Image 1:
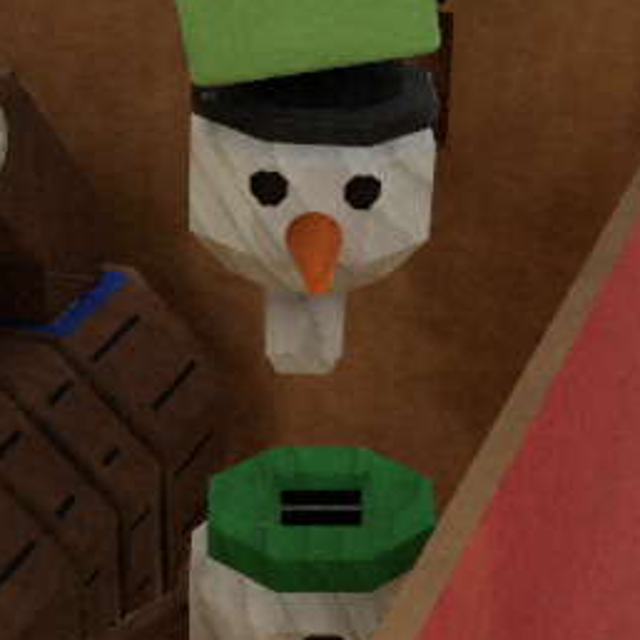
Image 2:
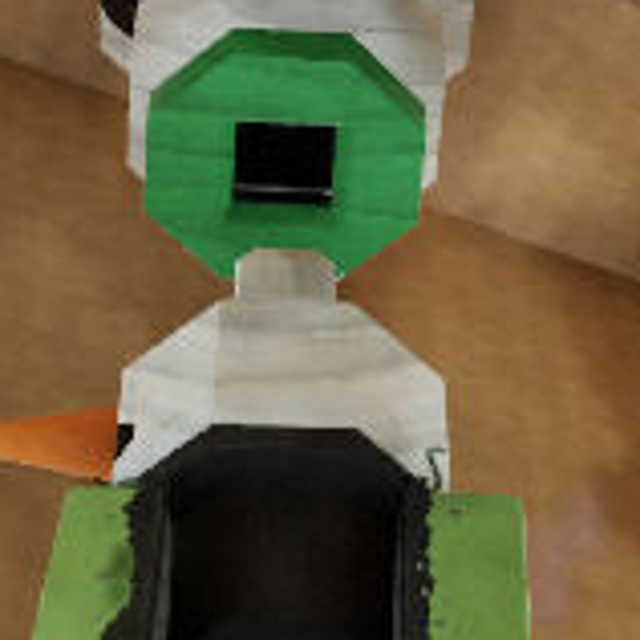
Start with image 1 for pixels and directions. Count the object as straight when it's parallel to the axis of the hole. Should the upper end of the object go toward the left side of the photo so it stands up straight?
Yes

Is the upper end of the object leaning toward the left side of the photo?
No

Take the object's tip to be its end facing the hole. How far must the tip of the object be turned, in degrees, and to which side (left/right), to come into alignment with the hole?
2 degrees, right

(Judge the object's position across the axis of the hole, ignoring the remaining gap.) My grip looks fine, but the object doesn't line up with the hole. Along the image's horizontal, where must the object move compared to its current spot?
To the right of it.

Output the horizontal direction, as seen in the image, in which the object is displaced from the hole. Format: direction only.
left

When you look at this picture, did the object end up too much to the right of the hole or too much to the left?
left
